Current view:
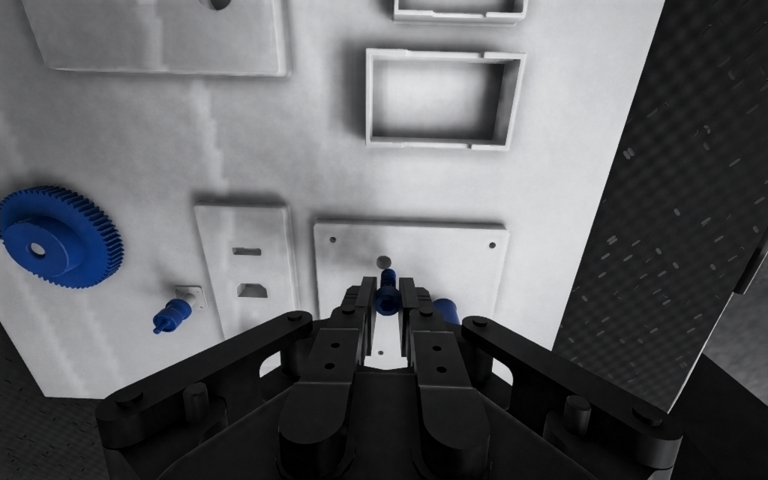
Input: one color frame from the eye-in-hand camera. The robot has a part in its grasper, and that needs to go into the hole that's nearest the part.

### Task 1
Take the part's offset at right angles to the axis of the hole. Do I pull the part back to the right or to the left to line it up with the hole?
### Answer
left
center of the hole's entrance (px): x=383, y=262
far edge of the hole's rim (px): x=383, y=269
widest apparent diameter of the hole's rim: 15 px
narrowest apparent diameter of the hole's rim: 13 px
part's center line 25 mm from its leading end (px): x=387, y=301
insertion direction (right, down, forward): [0.02, -0.41, 0.91]
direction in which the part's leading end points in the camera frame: [0.03, -0.43, 0.90]
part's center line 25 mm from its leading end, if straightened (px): x=387, y=300
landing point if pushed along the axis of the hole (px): x=388, y=266
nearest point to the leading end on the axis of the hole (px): x=383, y=270
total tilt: 1°
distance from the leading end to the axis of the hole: 4.0 mm
